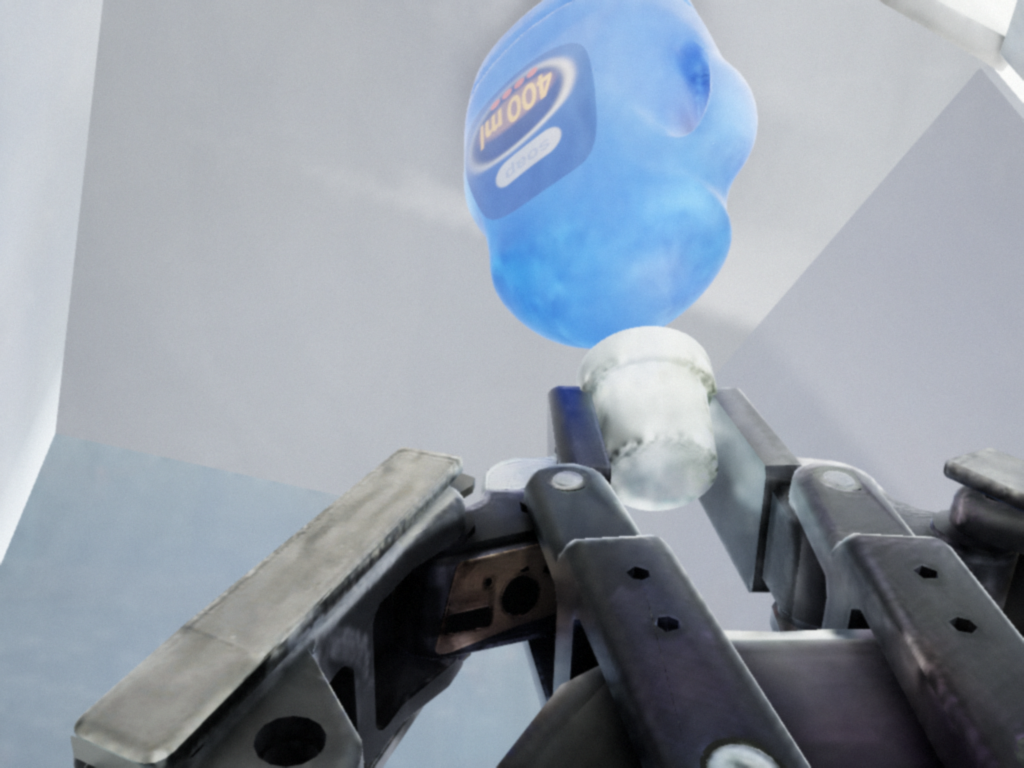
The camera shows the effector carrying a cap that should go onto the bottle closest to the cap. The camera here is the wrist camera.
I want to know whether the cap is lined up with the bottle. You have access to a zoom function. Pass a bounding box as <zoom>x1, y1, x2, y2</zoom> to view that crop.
<zoom>400, 200, 820, 620</zoom>
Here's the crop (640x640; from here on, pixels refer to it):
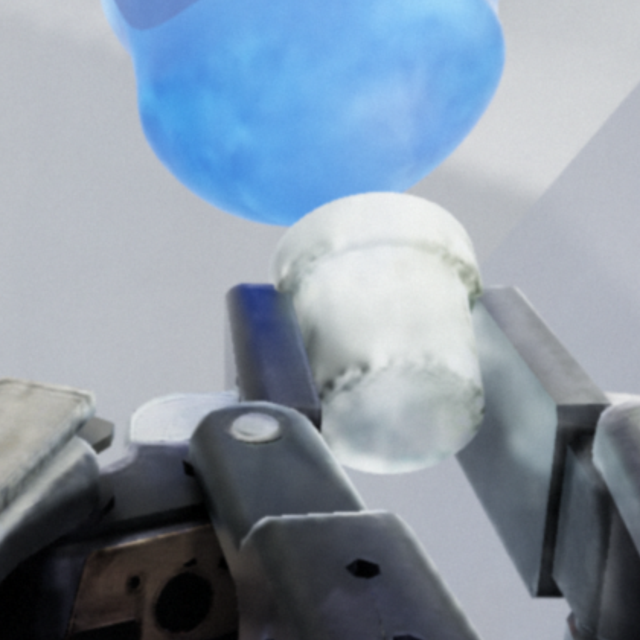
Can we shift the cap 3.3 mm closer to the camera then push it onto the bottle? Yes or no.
No. That move goes the wrong way. Swing the cap's tail end 4° farther from the camera, pivoting on its leading end. Shift the cap 3.3 mm farther from the camera. Then push it straight on.
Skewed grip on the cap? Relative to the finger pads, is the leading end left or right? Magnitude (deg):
1° right
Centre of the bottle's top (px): [350, 169]
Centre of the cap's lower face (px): [370, 270]
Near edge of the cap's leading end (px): [354, 192]
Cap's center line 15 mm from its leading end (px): [386, 356]
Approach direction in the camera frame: [-0.04, -0.73, 0.68]
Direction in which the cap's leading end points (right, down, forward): [-0.02, -0.68, 0.74]
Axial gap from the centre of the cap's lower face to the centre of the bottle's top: 22.0 mm
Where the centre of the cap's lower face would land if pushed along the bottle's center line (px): [346, 152]
